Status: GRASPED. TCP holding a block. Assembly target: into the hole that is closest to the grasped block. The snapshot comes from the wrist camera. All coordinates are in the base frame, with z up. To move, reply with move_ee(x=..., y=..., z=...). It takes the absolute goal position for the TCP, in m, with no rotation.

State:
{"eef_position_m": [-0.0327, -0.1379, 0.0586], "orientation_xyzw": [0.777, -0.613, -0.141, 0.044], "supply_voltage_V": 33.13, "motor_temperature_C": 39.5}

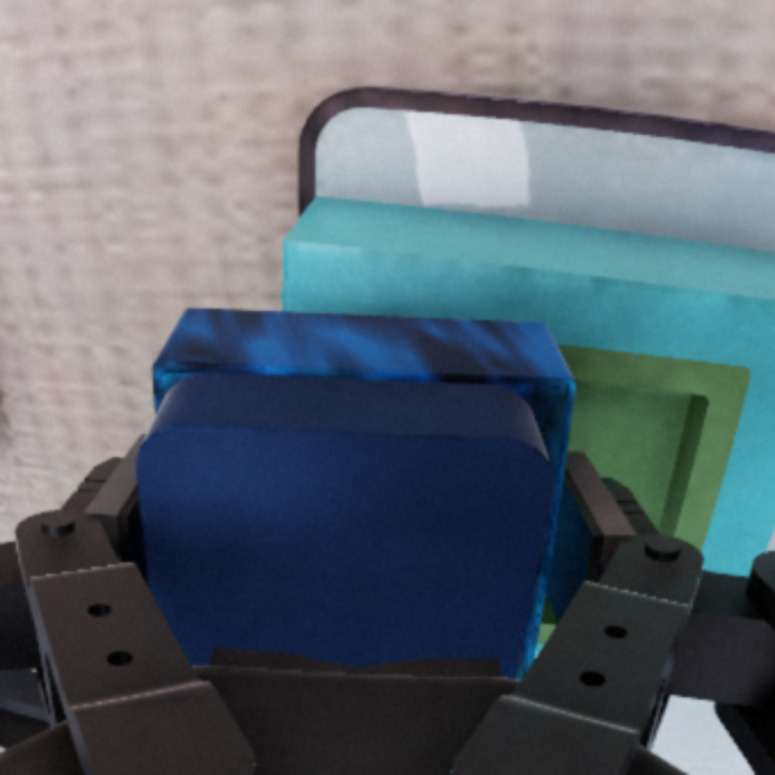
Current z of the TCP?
0.0586

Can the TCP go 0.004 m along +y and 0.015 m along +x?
move_ee(x=-0.0177, y=-0.1339, z=0.0586)

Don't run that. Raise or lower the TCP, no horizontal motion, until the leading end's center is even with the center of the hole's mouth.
move_ee(x=-0.0327, y=-0.1379, z=0.0409)

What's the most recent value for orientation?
[0.777, -0.613, -0.141, 0.044]
